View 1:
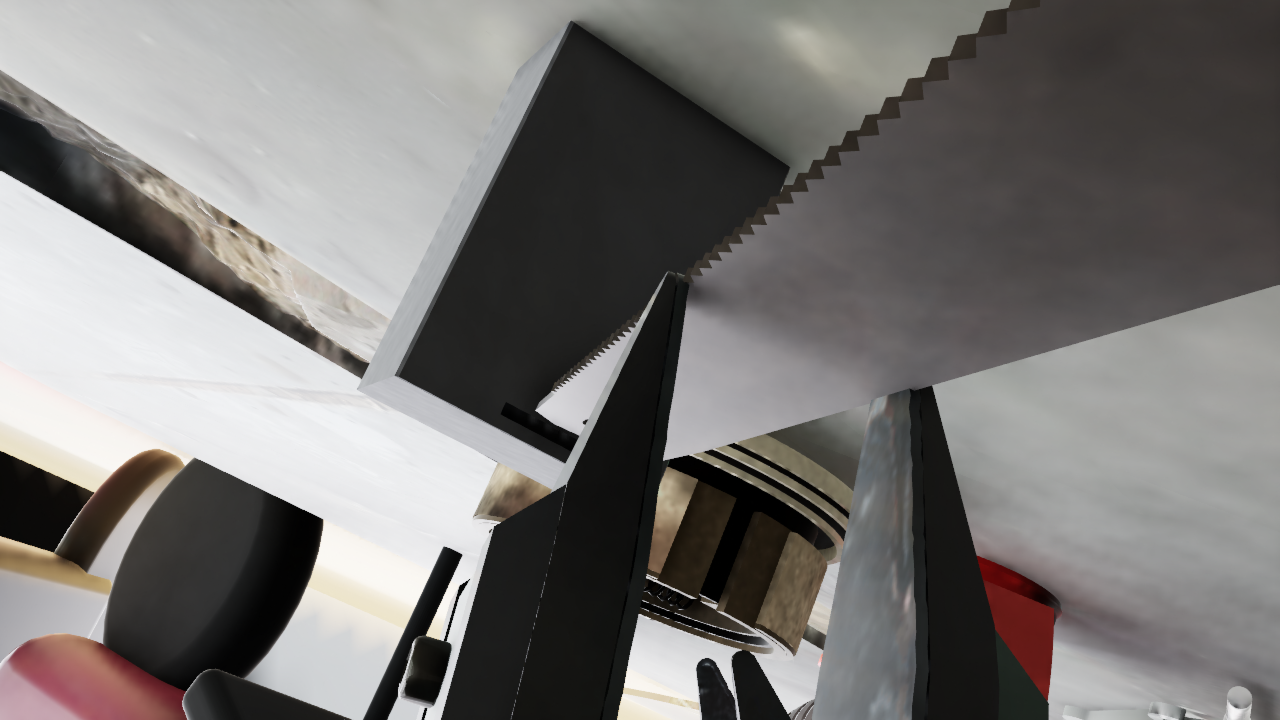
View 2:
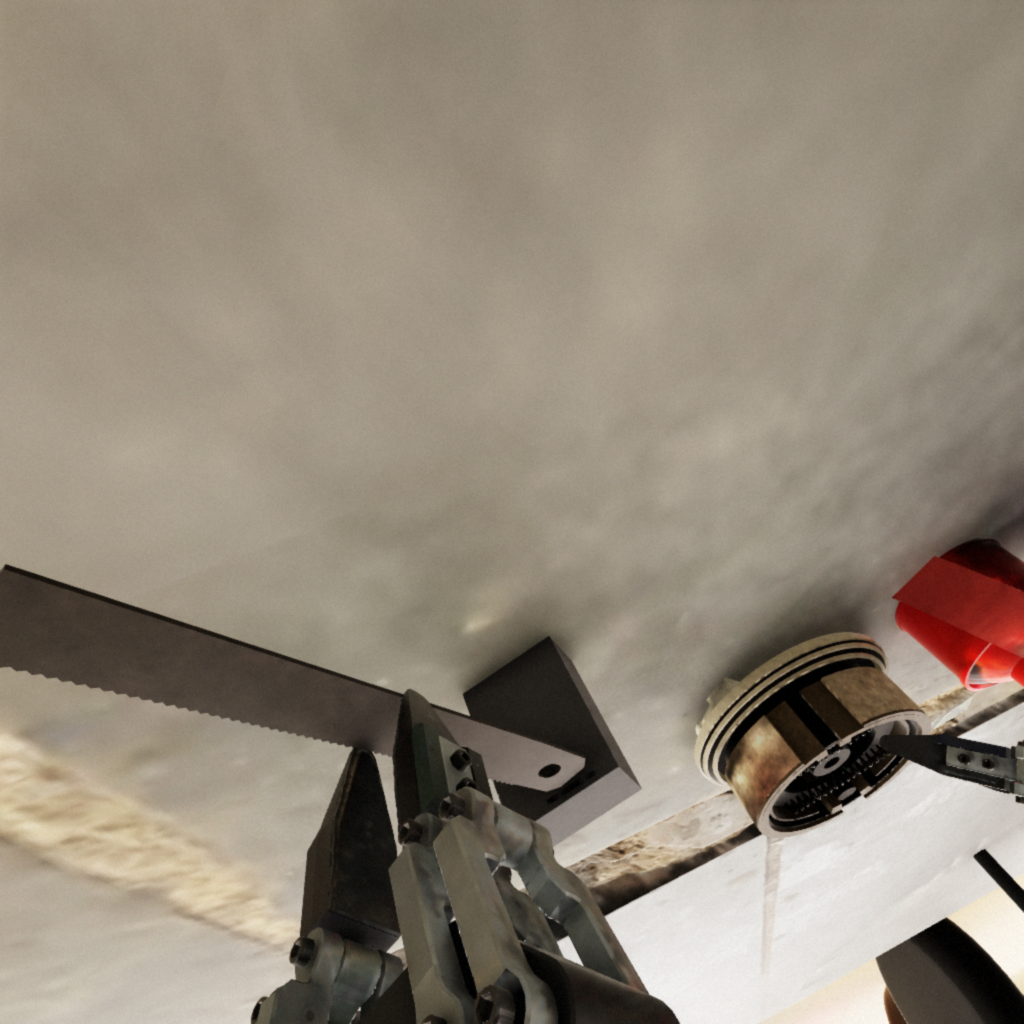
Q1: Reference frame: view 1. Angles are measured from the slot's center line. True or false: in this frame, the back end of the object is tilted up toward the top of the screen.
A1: True
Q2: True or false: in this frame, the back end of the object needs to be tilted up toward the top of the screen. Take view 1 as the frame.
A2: False
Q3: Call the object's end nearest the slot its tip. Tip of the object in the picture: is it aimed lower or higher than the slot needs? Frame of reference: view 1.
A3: lower
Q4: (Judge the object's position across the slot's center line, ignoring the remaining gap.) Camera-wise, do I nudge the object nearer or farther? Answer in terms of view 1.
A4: nearer
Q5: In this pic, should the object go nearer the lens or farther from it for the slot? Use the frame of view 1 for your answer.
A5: Nearer
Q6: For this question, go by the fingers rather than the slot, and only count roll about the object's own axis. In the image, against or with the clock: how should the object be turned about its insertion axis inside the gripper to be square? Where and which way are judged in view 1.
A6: against the clock
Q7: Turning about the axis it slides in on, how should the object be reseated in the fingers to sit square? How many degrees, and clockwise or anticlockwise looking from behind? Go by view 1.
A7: 7 degrees anticlockwise
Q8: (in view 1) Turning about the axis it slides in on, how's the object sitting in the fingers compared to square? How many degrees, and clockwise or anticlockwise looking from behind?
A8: 7 degrees clockwise
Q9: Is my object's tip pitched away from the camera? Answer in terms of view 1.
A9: Yes.
